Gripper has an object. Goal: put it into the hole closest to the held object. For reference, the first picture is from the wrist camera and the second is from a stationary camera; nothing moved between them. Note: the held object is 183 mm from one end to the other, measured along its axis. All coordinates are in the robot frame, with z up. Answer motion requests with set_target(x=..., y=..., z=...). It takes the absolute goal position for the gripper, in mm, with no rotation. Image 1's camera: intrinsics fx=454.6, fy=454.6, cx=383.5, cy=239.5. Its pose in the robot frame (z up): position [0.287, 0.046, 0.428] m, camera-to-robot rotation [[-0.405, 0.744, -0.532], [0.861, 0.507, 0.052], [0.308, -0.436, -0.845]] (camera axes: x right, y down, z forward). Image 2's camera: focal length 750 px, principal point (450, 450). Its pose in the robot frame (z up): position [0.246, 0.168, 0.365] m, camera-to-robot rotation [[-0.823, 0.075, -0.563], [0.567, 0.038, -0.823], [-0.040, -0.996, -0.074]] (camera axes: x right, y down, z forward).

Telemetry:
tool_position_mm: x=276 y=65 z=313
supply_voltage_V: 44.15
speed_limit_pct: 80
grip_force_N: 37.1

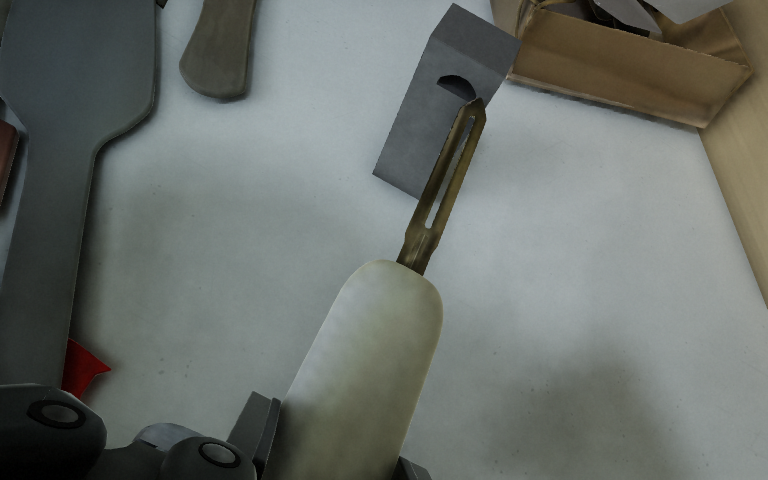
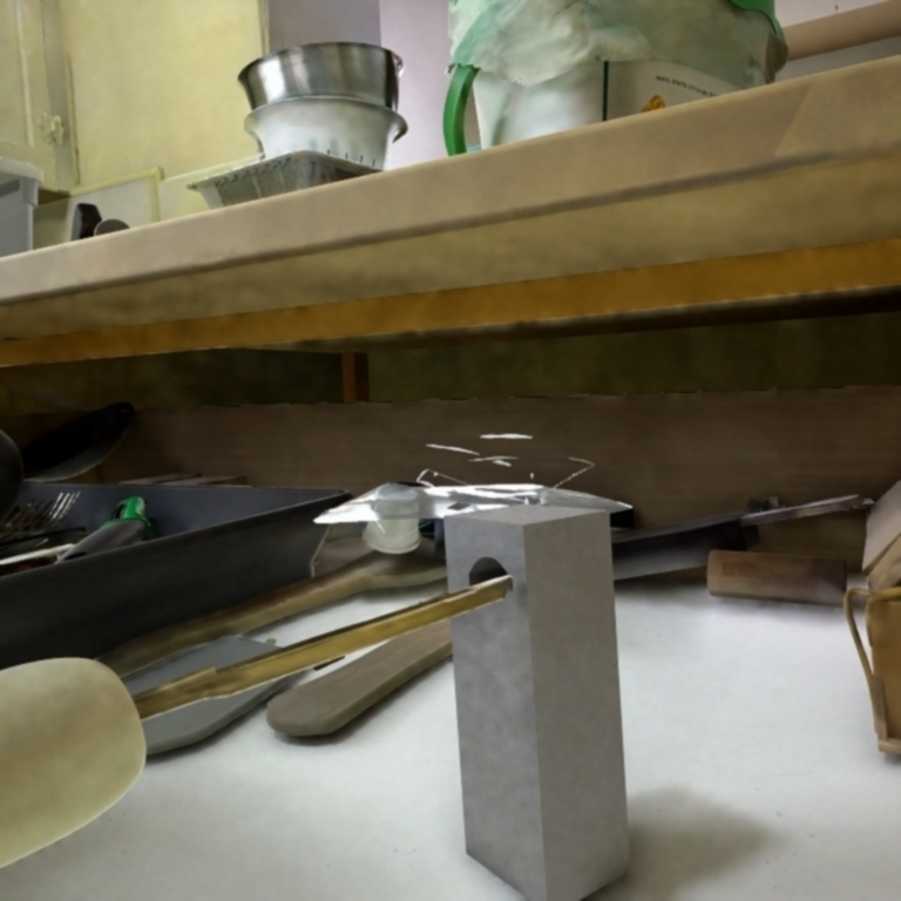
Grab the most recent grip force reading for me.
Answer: 37.1 N
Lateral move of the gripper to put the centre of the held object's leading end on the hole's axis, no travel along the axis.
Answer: set_target(x=276, y=57, z=312)
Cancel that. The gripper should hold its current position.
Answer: set_target(x=276, y=65, z=313)
